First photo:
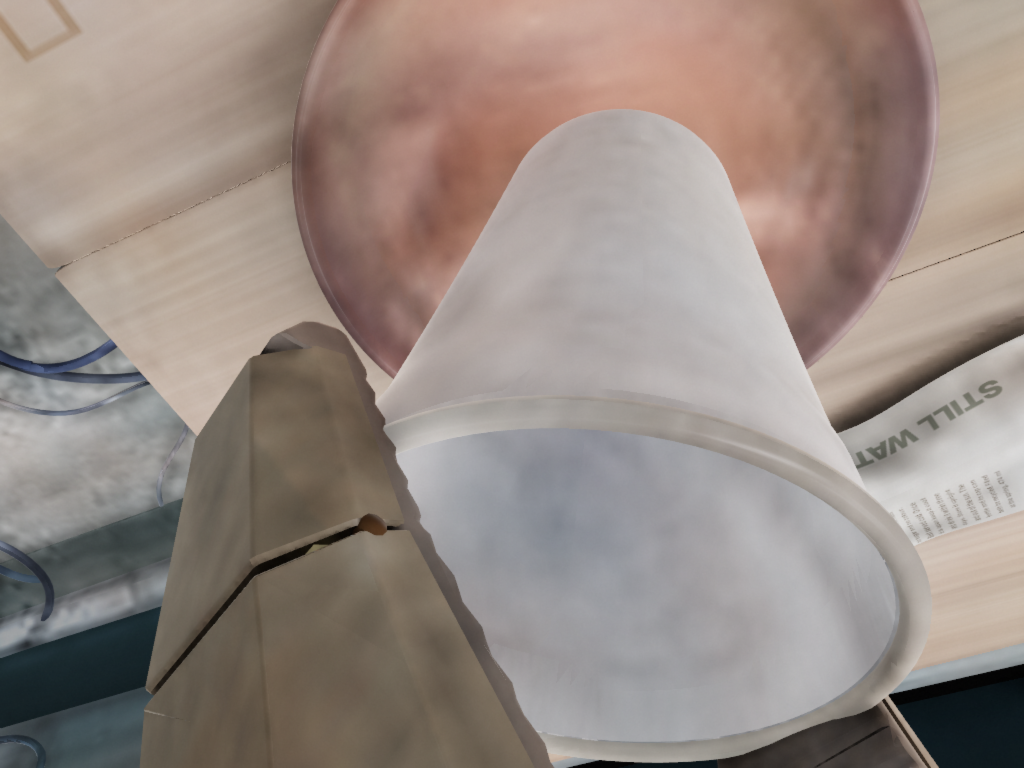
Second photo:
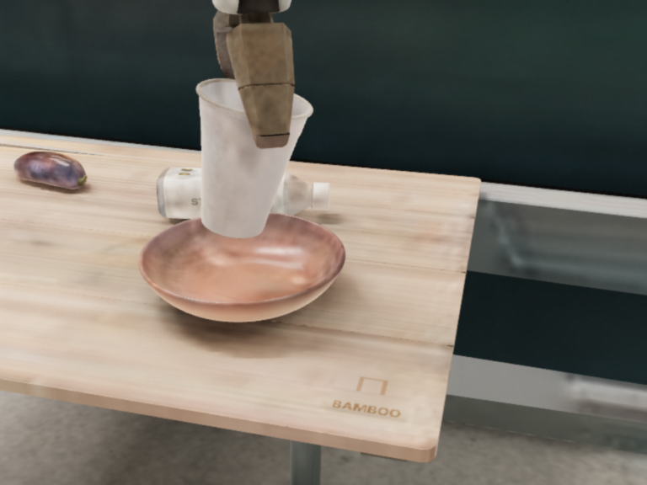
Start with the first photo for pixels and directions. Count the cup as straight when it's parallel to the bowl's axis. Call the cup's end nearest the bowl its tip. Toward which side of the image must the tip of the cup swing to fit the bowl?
Left

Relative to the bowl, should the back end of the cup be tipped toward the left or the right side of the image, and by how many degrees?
Toward the right side, 11 degrees

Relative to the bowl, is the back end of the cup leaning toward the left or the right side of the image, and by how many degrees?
Toward the left side, 11 degrees

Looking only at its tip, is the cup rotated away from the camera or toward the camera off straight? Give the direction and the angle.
Toward the camera, 4°

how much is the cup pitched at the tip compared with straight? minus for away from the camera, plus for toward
+4°

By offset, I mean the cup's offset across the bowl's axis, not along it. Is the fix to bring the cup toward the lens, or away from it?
Away from the lens, 18.7 mm.

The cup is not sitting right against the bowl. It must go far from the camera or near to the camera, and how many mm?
Far from the camera, by 18.7 mm.

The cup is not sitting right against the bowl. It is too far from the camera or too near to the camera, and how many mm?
Too near to the camera, by 18.7 mm.
